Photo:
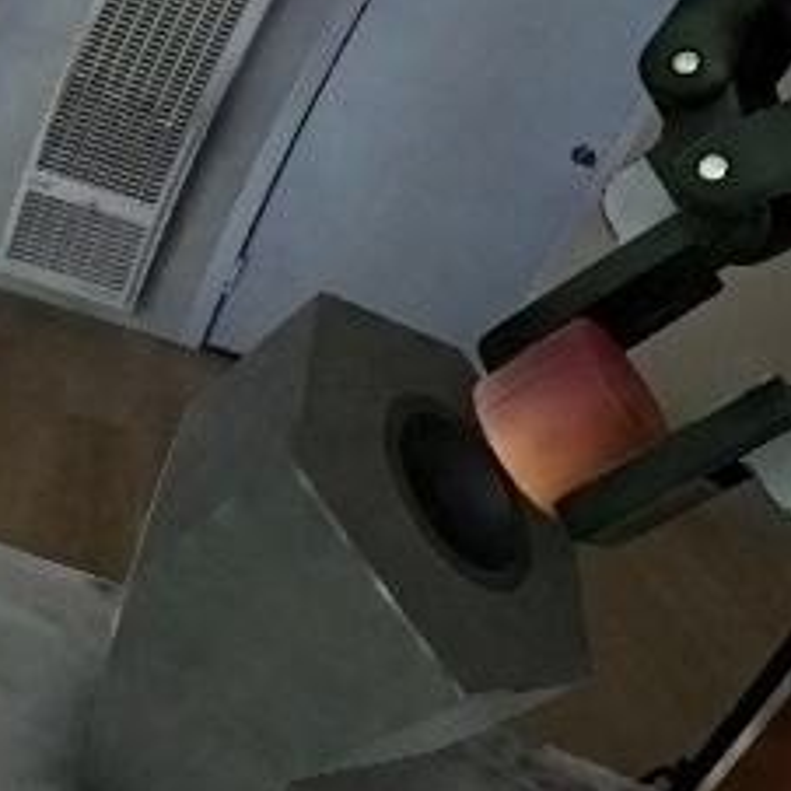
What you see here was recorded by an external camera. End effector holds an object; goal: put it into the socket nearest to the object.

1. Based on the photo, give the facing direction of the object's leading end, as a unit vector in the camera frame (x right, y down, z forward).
[-0.81, 0.49, 0.31]

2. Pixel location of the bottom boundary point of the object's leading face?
(569, 519)

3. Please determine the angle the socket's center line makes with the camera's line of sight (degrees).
63°

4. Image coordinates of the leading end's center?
(524, 449)

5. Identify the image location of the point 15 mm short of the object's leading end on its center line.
(605, 397)

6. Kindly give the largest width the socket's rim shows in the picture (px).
181 px

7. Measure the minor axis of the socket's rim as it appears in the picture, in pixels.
82 px

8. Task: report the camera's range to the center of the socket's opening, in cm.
14.0 cm

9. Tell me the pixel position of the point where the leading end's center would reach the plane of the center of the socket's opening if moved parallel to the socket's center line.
(463, 487)

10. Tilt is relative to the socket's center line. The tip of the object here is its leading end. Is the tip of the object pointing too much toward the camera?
Yes

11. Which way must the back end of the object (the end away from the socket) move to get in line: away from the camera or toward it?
Toward it

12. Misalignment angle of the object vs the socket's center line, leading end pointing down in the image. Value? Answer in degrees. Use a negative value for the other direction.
1

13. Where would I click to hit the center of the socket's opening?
(462, 489)

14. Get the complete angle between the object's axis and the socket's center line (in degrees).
5°
